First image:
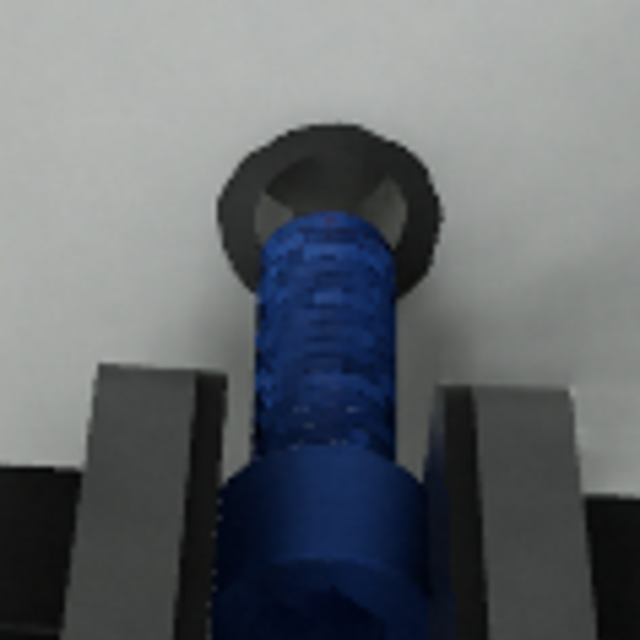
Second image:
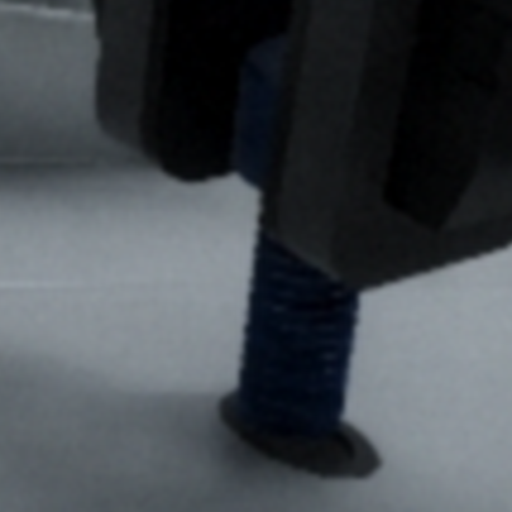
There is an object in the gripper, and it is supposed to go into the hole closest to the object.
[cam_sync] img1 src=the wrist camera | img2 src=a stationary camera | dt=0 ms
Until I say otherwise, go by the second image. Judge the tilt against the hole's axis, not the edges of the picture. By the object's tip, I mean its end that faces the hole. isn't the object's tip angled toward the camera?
no
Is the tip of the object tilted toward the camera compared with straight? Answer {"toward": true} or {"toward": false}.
{"toward": false}
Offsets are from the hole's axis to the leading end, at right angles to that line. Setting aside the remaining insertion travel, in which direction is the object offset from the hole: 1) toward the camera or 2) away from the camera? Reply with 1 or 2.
1
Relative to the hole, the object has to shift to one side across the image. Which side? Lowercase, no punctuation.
right
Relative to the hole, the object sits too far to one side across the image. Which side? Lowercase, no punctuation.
left
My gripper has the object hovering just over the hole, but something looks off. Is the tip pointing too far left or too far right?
Too far right.
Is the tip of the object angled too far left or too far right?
Too far right
